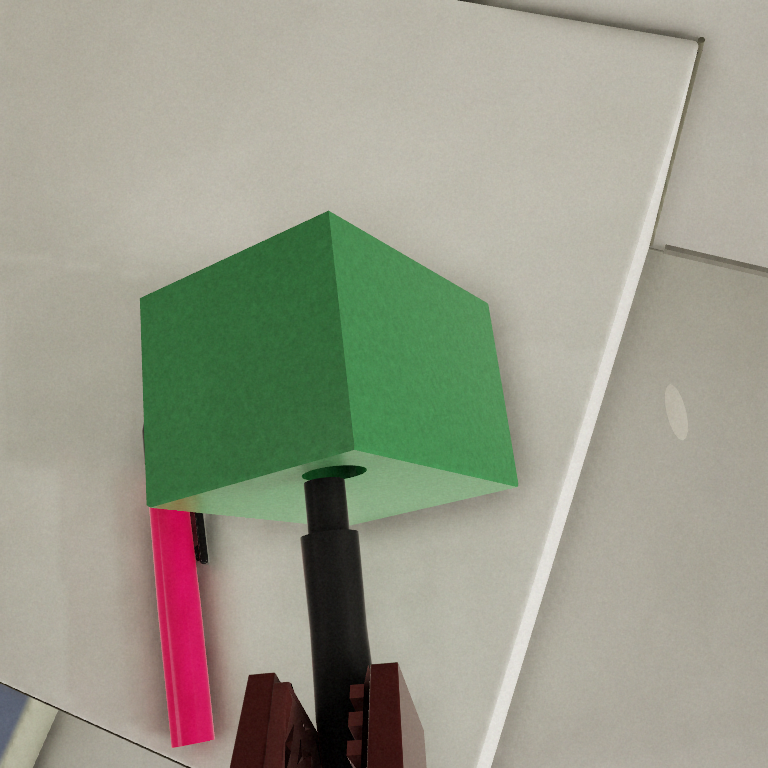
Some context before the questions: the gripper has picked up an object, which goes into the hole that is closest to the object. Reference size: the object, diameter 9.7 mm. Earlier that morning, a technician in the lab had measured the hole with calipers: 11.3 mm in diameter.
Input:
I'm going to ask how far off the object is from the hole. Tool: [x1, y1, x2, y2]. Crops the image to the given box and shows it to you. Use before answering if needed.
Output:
[160, 410, 450, 700]
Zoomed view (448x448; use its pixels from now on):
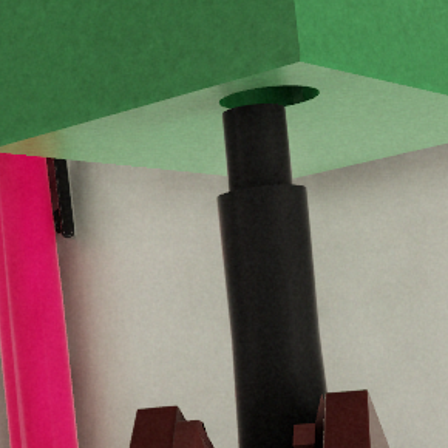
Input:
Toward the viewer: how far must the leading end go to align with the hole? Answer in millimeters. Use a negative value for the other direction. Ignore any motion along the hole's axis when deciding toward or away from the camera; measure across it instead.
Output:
-3
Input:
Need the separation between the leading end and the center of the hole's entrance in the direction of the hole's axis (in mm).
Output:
2 mm
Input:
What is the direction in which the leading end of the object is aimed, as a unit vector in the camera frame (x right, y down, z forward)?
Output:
[-0.12, -0.94, 0.32]
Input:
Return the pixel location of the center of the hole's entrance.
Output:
[269, 97]
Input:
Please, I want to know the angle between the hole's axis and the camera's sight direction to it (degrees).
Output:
77°
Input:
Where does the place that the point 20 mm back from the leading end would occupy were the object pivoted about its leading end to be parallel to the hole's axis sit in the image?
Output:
[271, 298]
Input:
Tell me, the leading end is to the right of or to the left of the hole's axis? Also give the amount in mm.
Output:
Left, 2 mm
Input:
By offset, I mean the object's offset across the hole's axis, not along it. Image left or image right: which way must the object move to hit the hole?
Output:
Image right
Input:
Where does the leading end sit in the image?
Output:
[253, 111]
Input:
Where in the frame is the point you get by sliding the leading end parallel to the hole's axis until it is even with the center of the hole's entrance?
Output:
[251, 92]
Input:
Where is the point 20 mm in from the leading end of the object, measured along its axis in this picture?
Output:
[272, 298]
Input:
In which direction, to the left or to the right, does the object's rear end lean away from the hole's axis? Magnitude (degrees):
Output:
0°
